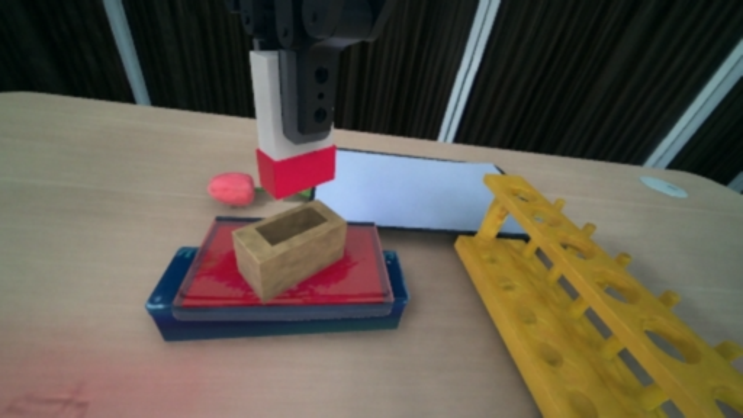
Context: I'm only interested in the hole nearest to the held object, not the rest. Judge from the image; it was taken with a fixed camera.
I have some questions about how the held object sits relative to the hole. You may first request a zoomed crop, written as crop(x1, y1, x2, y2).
crop(250, 100, 400, 250)
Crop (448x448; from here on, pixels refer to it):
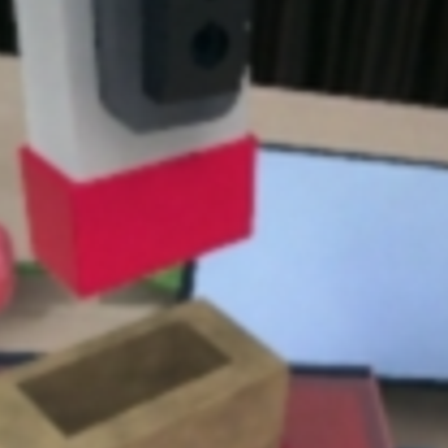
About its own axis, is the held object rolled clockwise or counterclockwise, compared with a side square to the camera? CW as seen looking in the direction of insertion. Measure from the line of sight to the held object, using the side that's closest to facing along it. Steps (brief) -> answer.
Across its lower end, its midline runs from (55, 278) to (226, 219)
Square to the camera, that would run from (41, 248) to (247, 245)
So it's rolled about 33° counterclockwise
=> counterclockwise
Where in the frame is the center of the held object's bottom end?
(147, 246)
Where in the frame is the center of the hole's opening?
(129, 372)
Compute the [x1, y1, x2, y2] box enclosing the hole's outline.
[14, 318, 235, 439]
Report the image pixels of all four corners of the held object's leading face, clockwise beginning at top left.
(30, 256), (201, 201), (254, 237), (81, 302)
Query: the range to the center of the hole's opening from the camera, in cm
17.8 cm
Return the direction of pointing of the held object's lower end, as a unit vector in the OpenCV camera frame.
[-0.12, 0.80, 0.59]
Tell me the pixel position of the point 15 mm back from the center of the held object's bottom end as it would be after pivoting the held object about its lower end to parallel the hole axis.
(147, 173)
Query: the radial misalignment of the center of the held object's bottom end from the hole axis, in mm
4.2
